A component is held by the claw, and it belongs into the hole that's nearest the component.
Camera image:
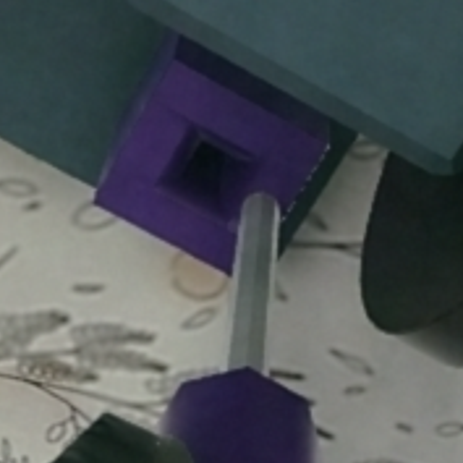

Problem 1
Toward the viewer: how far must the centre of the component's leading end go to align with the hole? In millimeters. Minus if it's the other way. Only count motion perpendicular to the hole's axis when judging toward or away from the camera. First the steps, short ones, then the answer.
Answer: Leading end at (261, 205), hole at (209, 175)
Gap along the axis ≈ 5.0 mm
Pushed straight in, it lands at (262, 192)
Its miss has a component of 9.7 px away from the viewer
Scale that way ≈ 6.31 px/mm
Offset = 9.7 / 6.31 = 1.5 mm
Answer: 1.5

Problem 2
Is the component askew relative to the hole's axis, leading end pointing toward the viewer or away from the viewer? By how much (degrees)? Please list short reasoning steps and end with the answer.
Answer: If it were straight, the component would be seen about 23° from end-on
It's seen about 16° from end-on
Its back end leans 23 - 16 = 7° toward the viewer, so its leading end points away from the viewer
Answer: 7 deg away

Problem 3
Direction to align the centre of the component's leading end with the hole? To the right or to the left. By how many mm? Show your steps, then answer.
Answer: Leading end at (261, 205), hole at (209, 175)
Gap along the axis ≈ 5.0 mm
Pushed straight in, it lands at (262, 192)
Its miss has a component of 55.0 px to the right
Scale that way ≈ 6.79 px/mm
Offset = 55.0 / 6.79 = 8.1 mm
Answer: 8.1 mm left

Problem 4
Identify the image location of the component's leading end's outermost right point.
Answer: (277, 208)

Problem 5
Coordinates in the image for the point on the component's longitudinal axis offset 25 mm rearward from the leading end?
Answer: (255, 258)

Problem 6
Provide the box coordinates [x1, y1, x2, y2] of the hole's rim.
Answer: [157, 125, 261, 223]

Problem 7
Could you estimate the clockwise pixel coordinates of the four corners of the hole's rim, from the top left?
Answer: (193, 125), (261, 162), (224, 223), (157, 187)

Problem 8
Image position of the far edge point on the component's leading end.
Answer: (258, 221)

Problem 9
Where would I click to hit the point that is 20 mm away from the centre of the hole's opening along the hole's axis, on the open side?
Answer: (199, 231)

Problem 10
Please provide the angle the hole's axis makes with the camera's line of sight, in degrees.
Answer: 23

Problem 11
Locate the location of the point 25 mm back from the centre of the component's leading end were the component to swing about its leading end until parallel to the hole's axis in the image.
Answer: (253, 281)
